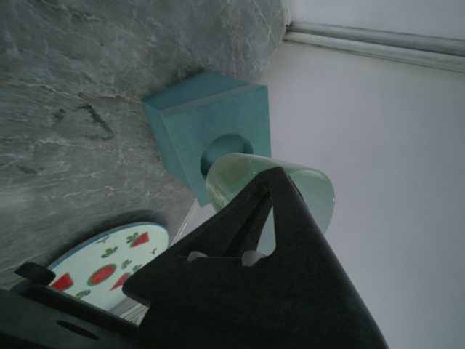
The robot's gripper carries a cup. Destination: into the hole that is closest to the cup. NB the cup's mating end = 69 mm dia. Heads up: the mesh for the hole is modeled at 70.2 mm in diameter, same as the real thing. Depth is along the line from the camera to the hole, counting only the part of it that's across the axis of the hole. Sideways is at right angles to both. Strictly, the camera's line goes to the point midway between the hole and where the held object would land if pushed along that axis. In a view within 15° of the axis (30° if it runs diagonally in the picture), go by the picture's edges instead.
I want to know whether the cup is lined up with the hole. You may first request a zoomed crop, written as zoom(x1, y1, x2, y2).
zoom(150, 90, 310, 250)
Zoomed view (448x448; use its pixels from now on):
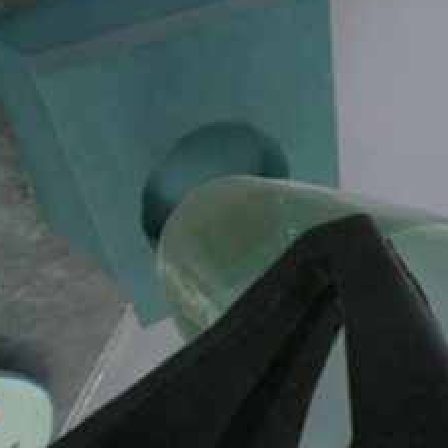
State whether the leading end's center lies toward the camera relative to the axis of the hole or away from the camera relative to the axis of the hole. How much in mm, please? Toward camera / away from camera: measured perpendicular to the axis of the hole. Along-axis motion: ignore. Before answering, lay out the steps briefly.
Leading end at (228, 249), hole at (220, 202)
Gap along the axis ≈ 21.9 mm
Pushed straight in, it lands at (207, 224)
Its miss has a component of 6.7 px away from the camera
Scale that way ≈ 1.87 px/mm
Offset = 6.7 / 1.87 = 3.6 mm
Answer: 3.6 mm away
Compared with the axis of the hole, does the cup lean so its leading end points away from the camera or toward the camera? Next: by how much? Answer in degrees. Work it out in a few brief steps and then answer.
If it were straight, the cup would be seen about 40° from end-on
It's seen about 33° from end-on
Its back end leans 40 - 33 = 7° toward the camera, so its leading end points away from the camera
Answer: 7° away
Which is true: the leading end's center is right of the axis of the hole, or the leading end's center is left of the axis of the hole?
left
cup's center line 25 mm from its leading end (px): (258, 273)
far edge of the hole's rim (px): (261, 247)
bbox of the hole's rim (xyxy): [141, 121, 289, 272]
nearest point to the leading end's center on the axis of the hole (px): (243, 225)
